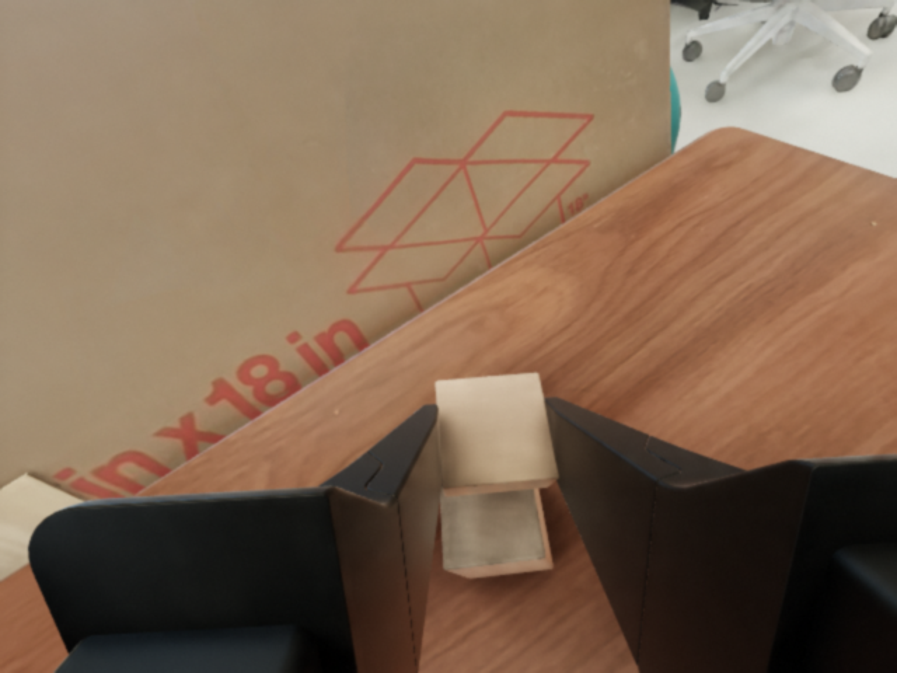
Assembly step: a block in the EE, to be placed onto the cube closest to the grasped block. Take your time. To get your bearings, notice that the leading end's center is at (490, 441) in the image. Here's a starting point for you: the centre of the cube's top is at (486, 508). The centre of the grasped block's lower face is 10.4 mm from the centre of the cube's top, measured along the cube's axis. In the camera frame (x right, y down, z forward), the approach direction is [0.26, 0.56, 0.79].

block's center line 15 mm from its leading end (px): (493, 426)
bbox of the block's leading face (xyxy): [437, 391, 548, 497]
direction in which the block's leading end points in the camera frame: [0.03, 0.49, 0.87]
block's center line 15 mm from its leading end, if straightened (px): (479, 421)
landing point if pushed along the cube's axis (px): (495, 452)
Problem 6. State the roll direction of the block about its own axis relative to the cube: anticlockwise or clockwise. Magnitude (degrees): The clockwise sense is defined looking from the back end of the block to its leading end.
0°
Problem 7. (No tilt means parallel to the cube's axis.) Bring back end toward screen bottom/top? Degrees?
Toward screen top, 6°
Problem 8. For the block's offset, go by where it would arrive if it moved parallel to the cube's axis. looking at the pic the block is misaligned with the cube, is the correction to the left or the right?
to the left
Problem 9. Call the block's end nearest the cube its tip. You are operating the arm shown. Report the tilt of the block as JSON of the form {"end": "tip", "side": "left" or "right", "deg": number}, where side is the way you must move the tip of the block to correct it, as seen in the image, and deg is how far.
{"end": "tip", "side": "right", "deg": 13}
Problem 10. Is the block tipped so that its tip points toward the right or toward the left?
Its tip points toward the left.
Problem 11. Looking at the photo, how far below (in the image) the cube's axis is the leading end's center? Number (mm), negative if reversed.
-16
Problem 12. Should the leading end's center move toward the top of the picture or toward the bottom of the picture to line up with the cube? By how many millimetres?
down, 16 mm
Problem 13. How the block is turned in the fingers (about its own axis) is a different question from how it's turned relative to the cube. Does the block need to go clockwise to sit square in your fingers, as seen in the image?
Yes
